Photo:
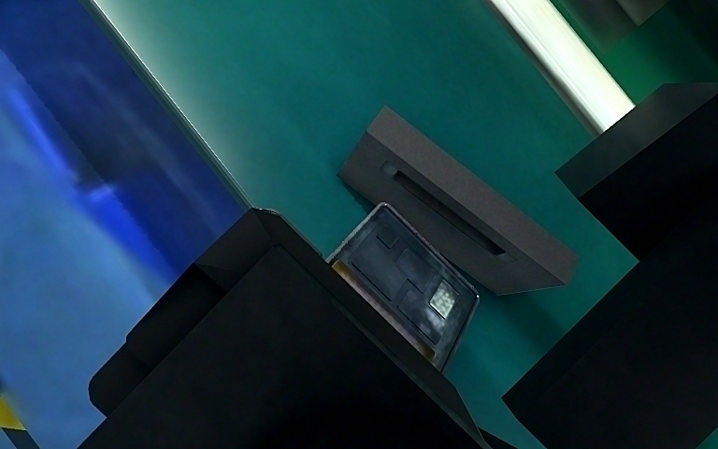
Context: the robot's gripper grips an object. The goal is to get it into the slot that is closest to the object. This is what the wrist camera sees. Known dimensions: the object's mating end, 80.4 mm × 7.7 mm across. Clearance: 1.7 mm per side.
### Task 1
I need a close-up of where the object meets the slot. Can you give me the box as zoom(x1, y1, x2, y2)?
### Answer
zoom(300, 80, 600, 380)
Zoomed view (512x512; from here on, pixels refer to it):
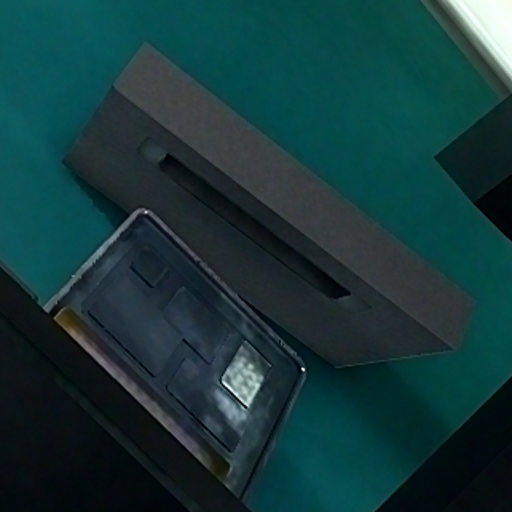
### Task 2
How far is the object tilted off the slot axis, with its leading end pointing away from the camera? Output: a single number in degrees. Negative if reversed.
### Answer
19
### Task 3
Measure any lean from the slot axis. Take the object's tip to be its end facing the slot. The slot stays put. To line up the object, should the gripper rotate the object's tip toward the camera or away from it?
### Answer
Rotate the tip 19° toward the camera.
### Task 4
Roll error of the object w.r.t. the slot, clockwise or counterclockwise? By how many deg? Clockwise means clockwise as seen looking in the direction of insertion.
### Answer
0 degrees
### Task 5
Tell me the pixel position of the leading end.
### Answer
[221, 289]
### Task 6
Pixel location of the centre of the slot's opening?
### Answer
[253, 229]
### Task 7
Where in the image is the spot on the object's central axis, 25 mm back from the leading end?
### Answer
[189, 336]
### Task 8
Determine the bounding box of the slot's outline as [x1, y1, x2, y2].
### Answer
[155, 152, 352, 299]
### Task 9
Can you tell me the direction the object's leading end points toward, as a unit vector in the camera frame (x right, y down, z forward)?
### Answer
[0.53, -0.55, 0.64]
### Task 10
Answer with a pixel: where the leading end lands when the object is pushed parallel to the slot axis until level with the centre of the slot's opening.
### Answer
[254, 230]
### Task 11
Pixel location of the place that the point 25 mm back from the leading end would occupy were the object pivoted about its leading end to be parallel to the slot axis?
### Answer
[188, 349]
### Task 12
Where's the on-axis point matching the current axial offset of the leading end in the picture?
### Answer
[221, 288]
